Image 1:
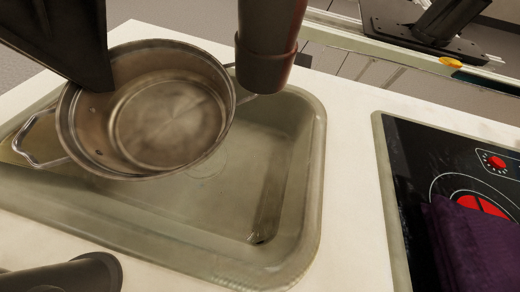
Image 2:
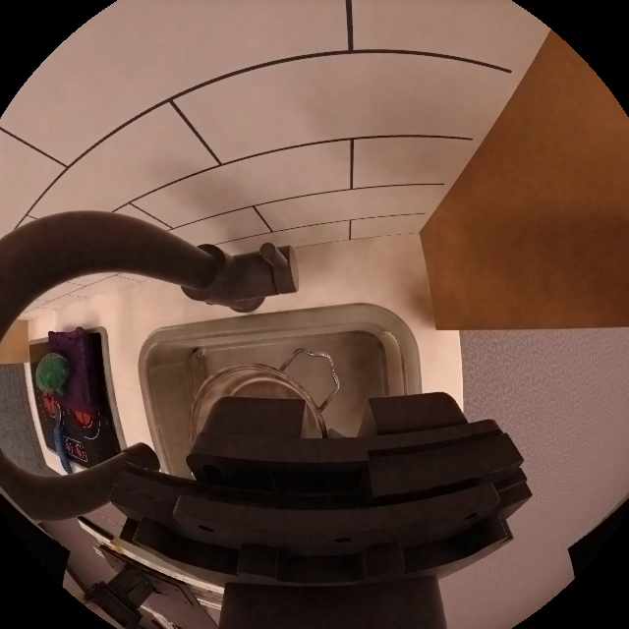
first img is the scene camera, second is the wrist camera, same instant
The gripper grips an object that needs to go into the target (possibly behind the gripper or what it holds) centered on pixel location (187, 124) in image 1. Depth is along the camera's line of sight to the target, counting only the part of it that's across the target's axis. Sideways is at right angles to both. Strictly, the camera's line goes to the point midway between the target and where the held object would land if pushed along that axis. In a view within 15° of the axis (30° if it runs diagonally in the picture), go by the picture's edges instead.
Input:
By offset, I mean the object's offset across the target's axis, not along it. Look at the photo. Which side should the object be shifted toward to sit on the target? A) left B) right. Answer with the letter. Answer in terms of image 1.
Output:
B
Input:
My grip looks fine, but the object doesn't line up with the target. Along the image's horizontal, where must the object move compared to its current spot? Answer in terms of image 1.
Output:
To the right of it.
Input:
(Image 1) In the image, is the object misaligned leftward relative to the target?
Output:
Yes
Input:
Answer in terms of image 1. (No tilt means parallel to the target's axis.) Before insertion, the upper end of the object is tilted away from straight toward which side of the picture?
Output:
Left
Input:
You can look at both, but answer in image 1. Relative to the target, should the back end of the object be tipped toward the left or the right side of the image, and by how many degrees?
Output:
Toward the right side, 5 degrees
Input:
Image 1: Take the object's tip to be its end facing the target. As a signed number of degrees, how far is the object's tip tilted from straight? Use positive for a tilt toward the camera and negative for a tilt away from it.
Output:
-9°
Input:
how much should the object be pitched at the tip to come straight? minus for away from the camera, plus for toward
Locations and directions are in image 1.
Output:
+9°
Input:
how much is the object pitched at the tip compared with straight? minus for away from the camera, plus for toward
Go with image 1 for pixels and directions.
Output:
-9°
